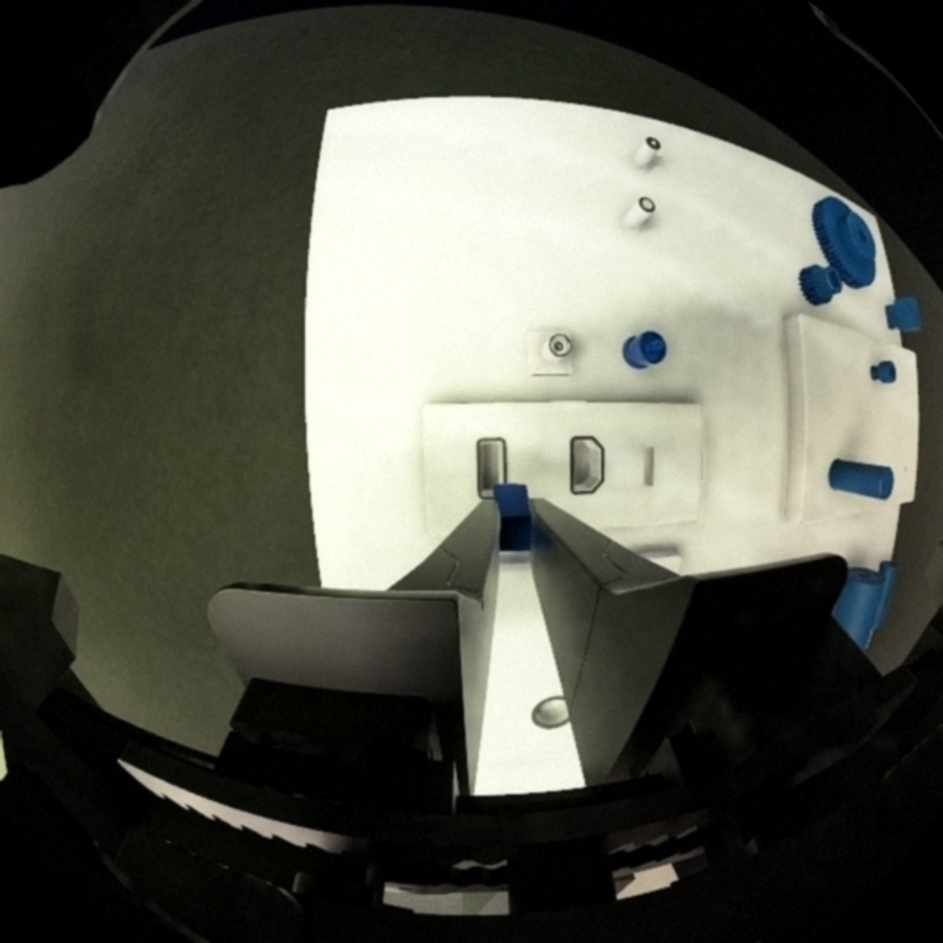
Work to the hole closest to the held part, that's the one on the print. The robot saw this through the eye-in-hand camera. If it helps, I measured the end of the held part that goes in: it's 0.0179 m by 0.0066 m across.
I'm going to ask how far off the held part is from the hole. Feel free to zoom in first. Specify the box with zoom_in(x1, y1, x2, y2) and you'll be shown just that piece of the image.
zoom_in(410, 420, 580, 590)
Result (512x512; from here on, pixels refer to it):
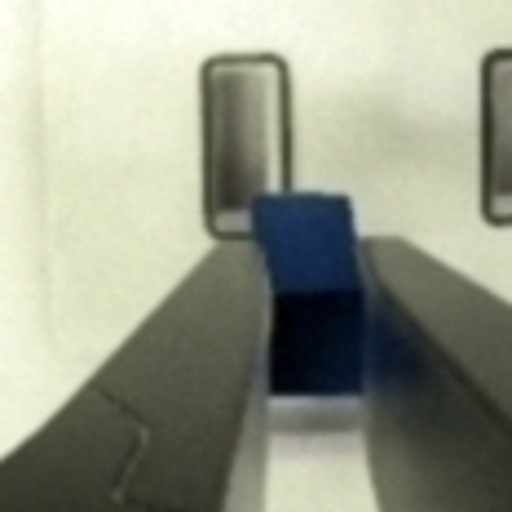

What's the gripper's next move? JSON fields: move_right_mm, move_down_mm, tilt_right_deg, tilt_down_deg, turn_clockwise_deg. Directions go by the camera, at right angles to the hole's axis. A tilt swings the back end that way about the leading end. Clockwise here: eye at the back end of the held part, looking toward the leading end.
{"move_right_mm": -3.2, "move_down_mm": -11.0, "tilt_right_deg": 3, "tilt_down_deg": -1, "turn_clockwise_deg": -1}
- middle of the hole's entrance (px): x=246, y=148
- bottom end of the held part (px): x=292, y=274
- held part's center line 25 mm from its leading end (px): x=313, y=342
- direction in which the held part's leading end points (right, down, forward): [0.02, -0.14, 0.99]

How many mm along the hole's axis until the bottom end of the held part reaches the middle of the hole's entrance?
Unclear from nearly end-on: probably 12 to 28 mm. A side view would help.
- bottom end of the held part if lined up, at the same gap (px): x=264, y=172
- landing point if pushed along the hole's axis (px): x=271, y=236
